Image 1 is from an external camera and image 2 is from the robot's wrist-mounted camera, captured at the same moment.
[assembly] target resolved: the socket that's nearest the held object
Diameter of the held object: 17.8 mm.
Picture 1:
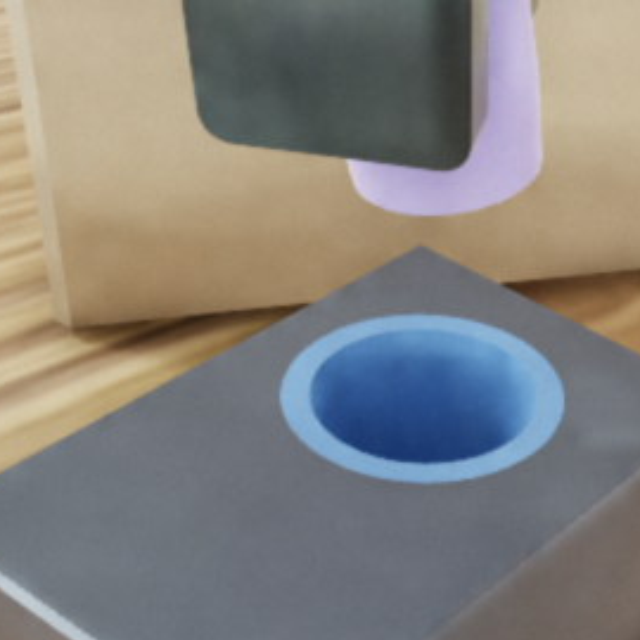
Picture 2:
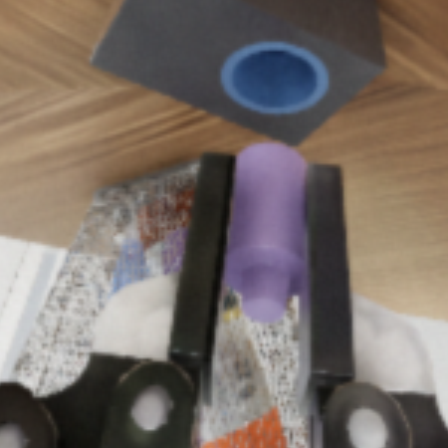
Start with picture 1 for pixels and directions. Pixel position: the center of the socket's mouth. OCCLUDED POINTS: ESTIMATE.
(424, 392)
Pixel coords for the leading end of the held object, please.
(448, 170)
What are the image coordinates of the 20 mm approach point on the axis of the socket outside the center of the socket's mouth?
(425, 212)
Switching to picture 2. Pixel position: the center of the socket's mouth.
(274, 80)
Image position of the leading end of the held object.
(270, 167)
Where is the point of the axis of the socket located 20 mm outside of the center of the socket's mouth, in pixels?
(271, 146)
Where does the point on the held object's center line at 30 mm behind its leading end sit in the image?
(263, 295)
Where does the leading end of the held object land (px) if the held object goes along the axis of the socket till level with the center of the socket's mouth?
(274, 85)
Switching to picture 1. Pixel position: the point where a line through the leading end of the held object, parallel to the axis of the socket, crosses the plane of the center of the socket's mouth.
(444, 395)
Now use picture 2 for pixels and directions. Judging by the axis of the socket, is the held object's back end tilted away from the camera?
No
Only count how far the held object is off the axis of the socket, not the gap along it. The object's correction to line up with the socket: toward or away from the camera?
Toward
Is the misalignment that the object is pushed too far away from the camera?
Yes
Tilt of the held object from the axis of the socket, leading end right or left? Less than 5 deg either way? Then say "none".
none
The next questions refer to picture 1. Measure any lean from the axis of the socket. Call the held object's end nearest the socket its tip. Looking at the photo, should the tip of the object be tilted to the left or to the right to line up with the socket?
To the left.
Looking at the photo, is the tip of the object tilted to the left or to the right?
To the right.
